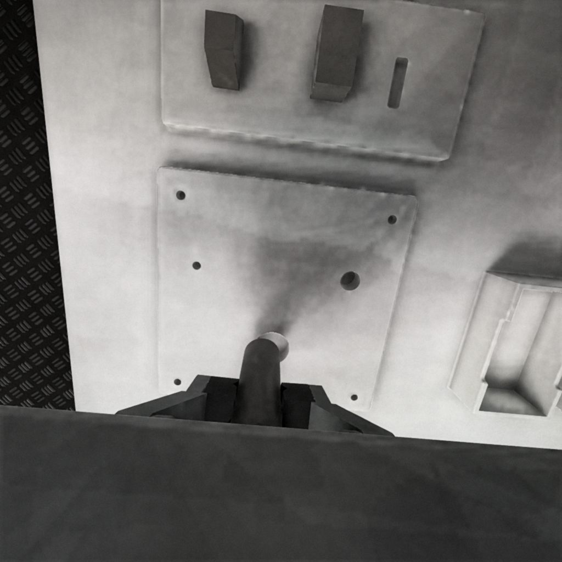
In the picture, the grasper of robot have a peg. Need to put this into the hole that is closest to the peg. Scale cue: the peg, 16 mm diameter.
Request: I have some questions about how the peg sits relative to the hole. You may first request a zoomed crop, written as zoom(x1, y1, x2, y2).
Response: zoom(170, 280, 340, 450)
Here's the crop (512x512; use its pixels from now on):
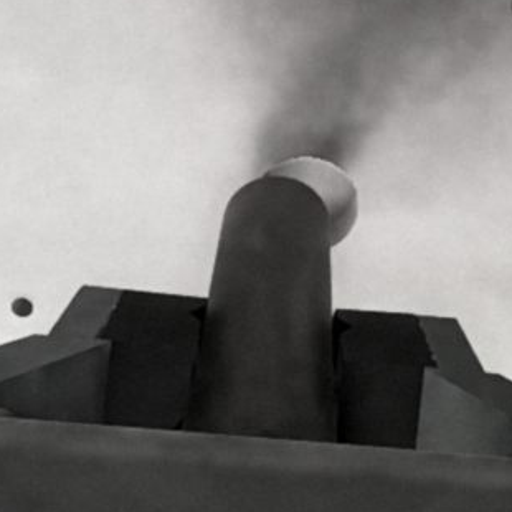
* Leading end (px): (276, 222)
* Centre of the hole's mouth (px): (305, 206)
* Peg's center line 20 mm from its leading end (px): (269, 306)
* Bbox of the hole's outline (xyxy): [253, 158, 358, 253]
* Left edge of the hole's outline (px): (252, 203)
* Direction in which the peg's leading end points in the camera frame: [-0.02, -0.29, 0.96]
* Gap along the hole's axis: 9.8 mm
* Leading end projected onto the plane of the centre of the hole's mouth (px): (279, 190)

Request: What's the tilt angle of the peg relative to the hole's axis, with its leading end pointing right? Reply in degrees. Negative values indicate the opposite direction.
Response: -1

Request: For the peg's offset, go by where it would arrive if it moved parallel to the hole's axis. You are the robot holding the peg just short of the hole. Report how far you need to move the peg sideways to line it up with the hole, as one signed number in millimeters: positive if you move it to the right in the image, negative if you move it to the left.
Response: +4.4 mm

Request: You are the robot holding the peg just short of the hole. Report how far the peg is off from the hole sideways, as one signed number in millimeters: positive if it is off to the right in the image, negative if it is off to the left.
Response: -4.4 mm

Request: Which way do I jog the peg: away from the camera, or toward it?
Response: away

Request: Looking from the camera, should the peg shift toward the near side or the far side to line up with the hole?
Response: Far side

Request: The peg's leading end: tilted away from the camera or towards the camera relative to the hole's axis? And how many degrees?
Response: 1 degree towards
